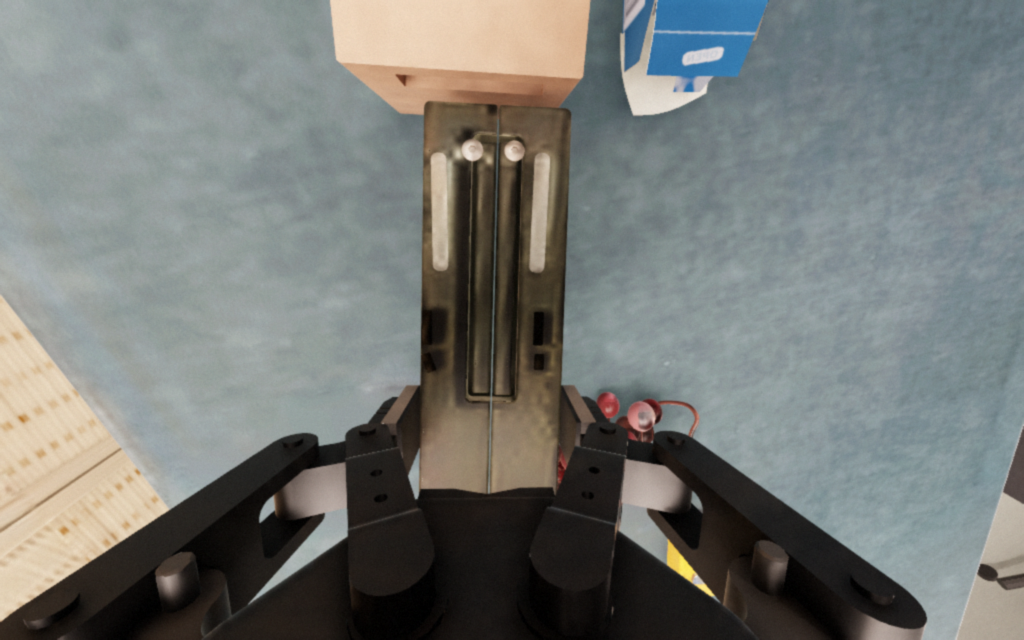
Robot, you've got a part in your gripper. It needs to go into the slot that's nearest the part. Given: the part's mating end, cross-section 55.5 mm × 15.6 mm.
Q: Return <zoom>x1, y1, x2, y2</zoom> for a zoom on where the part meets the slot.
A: <zoom>290, 0, 900, 610</zoom>
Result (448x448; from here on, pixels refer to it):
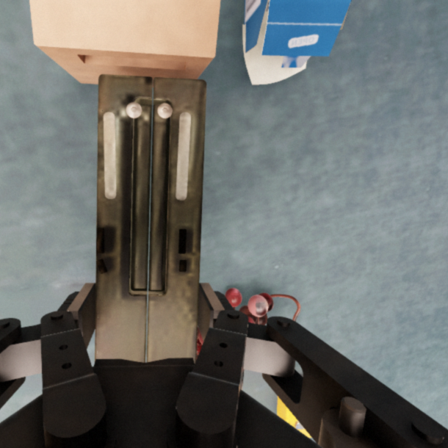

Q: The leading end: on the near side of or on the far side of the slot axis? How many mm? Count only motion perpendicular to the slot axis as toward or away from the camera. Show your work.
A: Leading end at (153, 83), slot at (134, 62)
Gap along the axis ≈ 9.7 mm
Pushed straight in, it lands at (153, 62)
Its miss has a component of 1.4 px to the near side
Scale that way ≈ 0.52 px/mm
Offset = 1.4 / 0.52 = 2.7 mm
=> Near side, 2.7 mm

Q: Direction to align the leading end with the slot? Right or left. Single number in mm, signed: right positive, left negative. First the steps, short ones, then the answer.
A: Leading end at (153, 83), slot at (134, 62)
Gap along the axis ≈ 9.7 mm
Pushed straight in, it lands at (153, 62)
Its miss has a component of 19.0 px right
Scale that way ≈ 1.9 px/mm
Offset = 19.0 / 1.9 = 10.0 mm
=> -10.0

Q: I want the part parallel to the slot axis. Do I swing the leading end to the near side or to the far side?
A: Near side

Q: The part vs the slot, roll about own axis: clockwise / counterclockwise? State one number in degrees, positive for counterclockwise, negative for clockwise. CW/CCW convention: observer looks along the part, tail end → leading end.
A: 1

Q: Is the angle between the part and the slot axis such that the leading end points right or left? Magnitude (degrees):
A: 0°
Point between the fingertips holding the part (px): (147, 300)
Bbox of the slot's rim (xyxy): [76, 54, 189, 70]
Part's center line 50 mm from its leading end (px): (150, 177)
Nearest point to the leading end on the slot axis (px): (134, 83)
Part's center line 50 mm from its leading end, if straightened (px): (150, 178)
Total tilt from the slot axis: 16°
